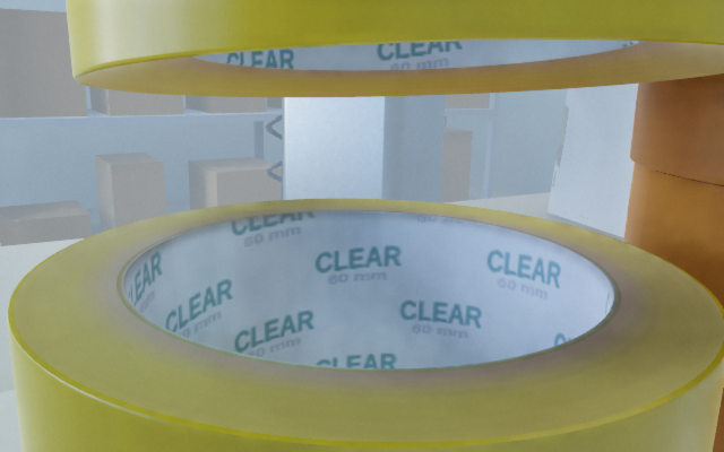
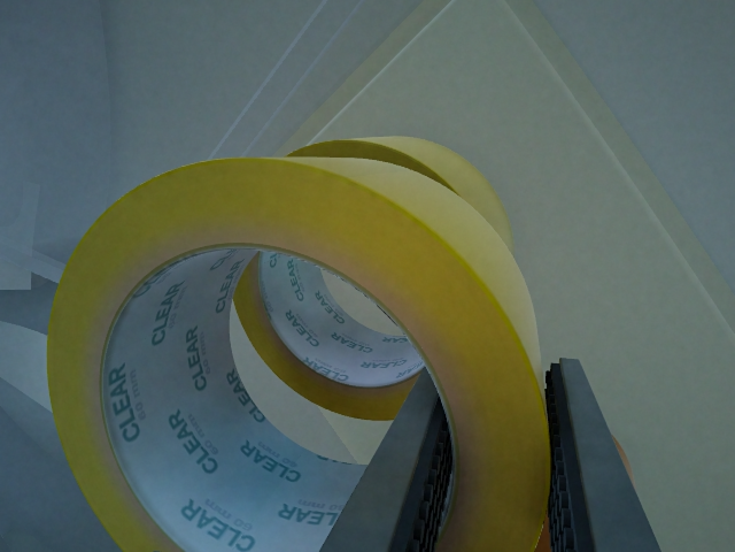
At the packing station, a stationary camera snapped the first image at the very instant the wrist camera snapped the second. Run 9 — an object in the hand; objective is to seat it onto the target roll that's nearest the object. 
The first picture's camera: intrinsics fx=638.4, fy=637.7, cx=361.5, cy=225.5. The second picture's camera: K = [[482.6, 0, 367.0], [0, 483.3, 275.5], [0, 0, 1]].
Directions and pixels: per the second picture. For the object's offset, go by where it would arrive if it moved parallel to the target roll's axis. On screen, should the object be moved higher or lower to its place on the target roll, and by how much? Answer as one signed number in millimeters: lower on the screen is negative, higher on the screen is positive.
+5.4 mm
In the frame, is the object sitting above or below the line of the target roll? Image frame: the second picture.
Below
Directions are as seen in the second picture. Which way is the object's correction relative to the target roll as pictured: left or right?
Left
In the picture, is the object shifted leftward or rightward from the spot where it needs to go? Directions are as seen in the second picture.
It's shifted rightward.
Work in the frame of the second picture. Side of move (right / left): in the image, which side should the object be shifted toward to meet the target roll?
Left
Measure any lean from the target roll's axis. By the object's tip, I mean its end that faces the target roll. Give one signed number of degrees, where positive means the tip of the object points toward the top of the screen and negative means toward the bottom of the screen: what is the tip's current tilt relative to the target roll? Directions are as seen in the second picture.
-4
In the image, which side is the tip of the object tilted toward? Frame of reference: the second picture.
Left
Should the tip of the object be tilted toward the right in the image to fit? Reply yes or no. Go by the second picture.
yes
